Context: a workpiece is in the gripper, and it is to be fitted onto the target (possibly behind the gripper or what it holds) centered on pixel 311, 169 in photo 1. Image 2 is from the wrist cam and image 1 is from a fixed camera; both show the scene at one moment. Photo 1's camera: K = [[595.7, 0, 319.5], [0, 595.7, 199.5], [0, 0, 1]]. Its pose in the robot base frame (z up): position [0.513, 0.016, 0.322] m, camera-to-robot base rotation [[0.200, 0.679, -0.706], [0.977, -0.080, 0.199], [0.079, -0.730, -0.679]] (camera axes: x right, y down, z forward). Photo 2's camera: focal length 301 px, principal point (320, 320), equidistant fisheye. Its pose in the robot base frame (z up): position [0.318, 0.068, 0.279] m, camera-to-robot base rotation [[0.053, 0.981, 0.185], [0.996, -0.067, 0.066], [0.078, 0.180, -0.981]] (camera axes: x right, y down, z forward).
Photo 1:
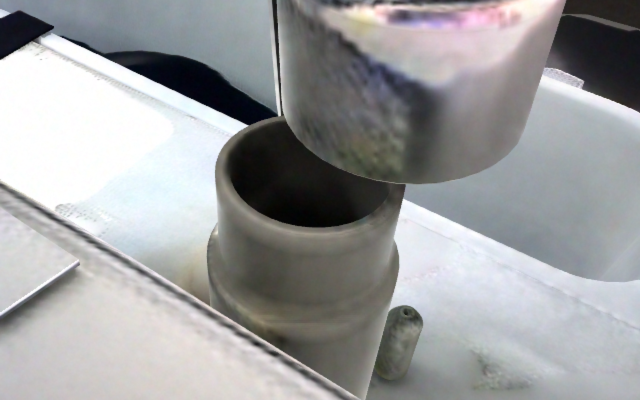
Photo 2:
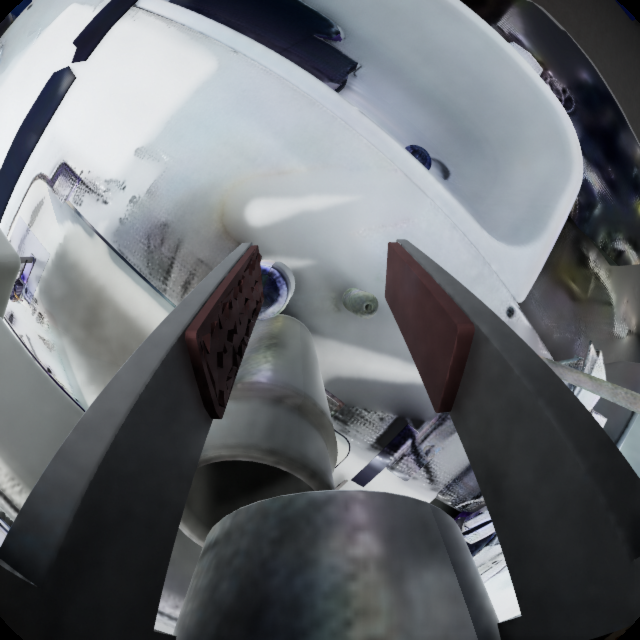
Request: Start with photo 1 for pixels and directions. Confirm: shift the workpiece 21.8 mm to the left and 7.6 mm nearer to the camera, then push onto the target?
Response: Not yet. Tilt the workpiece's tail end 4° to the right and 4° further from the camera, pivoting on its leading end. Then make that move, and push it straight on.
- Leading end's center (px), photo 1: (401, 101)
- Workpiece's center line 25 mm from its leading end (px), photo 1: (412, 15)
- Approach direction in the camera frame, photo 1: [-0.08, 0.73, 0.68]
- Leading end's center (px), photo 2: (334, 570)
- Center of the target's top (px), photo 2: (249, 517)
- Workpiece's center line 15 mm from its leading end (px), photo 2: (336, 622)
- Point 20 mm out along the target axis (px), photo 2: (242, 570)
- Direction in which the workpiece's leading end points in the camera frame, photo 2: [0.00, -0.22, 0.97]
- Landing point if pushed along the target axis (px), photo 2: (326, 514)
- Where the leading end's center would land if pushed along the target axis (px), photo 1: (389, 163)
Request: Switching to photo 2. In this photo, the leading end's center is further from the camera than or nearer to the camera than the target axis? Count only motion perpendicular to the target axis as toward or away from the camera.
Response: Nearer
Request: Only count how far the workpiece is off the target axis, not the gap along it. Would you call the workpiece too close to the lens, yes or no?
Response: Yes
